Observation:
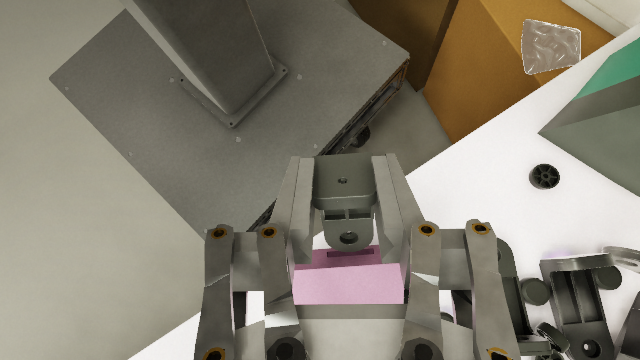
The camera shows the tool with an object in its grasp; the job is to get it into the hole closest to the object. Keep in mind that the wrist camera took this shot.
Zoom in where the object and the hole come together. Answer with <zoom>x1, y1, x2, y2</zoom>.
<zoom>250, 120, 460, 330</zoom>
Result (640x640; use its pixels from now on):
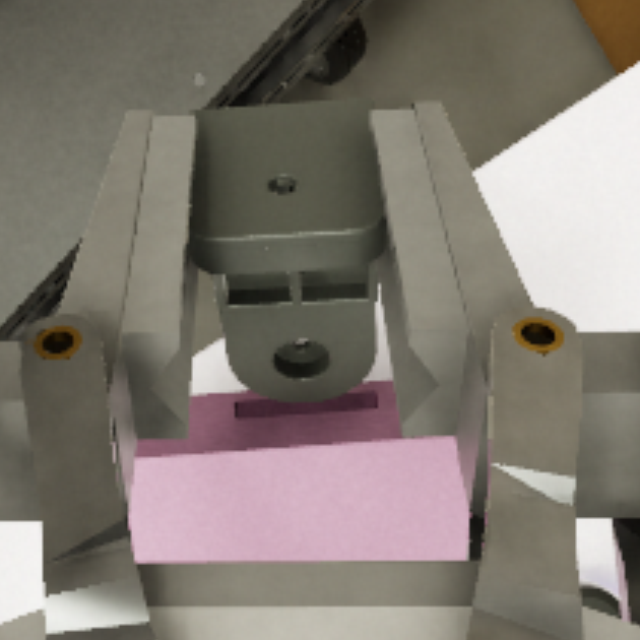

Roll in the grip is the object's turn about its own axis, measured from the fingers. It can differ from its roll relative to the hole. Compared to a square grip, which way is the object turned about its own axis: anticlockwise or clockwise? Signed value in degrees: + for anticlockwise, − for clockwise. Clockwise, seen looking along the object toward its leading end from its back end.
0

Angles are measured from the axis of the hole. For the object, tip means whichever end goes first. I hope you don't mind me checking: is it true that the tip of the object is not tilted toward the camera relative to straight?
Yes

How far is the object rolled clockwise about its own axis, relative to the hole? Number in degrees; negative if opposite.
2

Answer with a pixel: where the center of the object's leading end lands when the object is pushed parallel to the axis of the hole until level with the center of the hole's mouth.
(306, 405)

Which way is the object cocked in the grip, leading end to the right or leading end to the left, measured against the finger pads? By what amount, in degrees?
Right, 3°

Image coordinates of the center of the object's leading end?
(305, 392)

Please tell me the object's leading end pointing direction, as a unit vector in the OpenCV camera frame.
[0.11, 0.77, 0.63]

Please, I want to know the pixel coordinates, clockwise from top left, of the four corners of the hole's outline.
(234, 401), (375, 390), (379, 408), (233, 419)

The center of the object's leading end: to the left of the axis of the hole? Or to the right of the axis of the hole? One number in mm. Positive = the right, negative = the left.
0

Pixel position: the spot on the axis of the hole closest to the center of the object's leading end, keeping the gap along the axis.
(304, 392)
